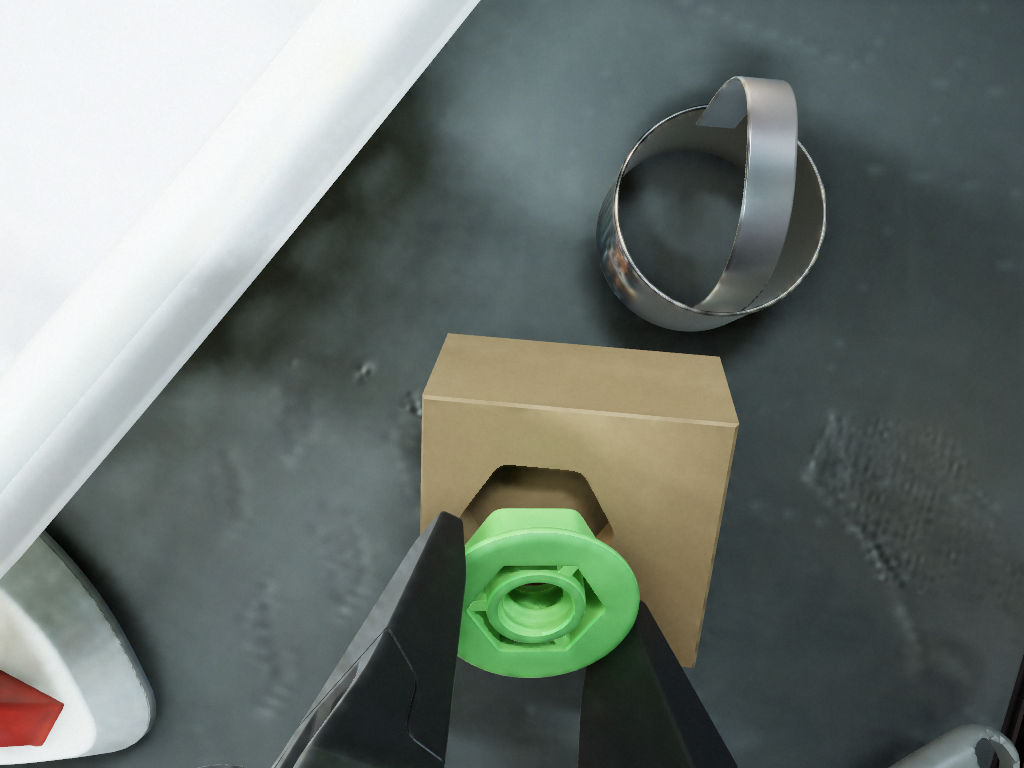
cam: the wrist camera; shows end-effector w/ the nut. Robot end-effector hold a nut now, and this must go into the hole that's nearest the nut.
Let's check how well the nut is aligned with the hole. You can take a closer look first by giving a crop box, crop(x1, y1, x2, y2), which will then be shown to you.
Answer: crop(380, 340, 710, 670)
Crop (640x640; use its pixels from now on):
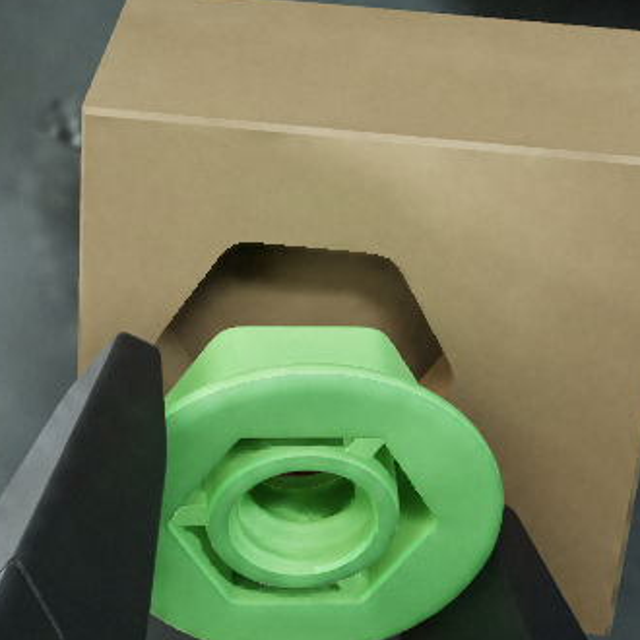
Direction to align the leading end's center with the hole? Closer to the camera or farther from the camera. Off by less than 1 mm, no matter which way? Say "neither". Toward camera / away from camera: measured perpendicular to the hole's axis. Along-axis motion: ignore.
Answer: Closer
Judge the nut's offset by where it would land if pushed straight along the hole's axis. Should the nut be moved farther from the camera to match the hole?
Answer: No
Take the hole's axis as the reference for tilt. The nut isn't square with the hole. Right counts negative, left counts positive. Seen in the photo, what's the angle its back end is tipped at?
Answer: -8°
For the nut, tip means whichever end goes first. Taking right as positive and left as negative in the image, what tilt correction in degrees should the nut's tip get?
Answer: 8°
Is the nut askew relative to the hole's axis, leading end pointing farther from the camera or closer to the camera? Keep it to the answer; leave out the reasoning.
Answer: Closer
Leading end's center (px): [294, 424]
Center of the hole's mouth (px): [302, 364]
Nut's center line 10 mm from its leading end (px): [301, 507]
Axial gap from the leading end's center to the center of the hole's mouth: 7.2 mm
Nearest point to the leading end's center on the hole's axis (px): [297, 409]
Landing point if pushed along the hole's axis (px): [299, 379]
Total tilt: 12 degrees
